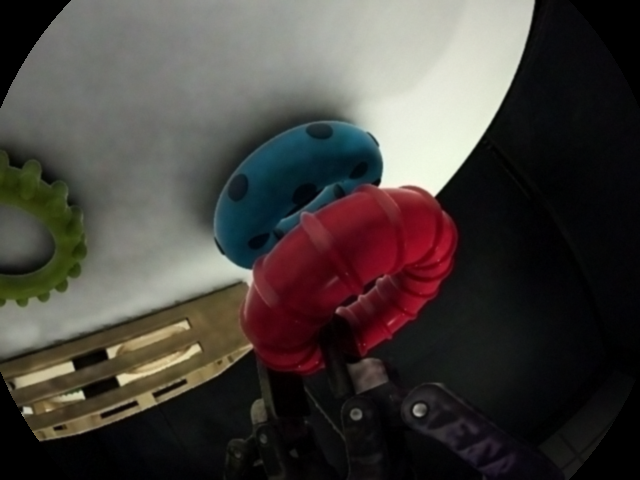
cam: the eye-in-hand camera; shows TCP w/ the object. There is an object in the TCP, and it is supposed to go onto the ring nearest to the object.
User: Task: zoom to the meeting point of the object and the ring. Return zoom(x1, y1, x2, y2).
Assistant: zoom(160, 30, 510, 380)
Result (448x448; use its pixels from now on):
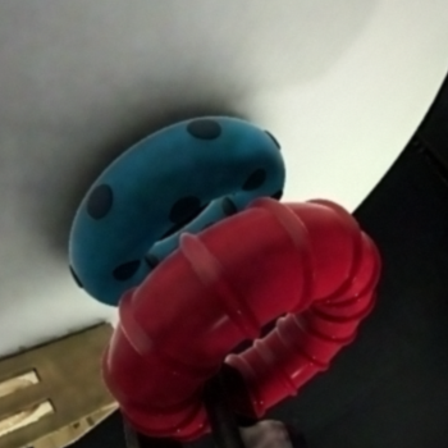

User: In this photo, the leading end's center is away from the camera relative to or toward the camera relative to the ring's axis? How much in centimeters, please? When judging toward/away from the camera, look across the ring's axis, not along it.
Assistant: toward, 0.76 cm

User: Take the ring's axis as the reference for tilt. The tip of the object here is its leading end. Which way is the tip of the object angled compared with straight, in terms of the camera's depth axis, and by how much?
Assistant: Away from the camera, 25°

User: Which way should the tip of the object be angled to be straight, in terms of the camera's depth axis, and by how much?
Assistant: Toward the camera, 25°

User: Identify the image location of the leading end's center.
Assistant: (233, 308)

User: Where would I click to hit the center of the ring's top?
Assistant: (205, 250)

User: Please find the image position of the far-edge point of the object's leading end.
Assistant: (262, 344)

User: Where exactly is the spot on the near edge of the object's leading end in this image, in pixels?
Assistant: (177, 237)

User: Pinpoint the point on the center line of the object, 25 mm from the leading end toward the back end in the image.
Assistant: (273, 363)

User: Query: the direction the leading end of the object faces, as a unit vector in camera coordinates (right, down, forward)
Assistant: [-0.44, -0.61, 0.66]

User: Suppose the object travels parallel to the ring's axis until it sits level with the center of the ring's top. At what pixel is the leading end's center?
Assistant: (192, 251)

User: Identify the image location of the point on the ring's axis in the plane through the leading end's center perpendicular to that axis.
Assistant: (244, 303)

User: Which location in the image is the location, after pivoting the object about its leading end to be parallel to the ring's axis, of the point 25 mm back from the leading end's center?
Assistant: (275, 366)
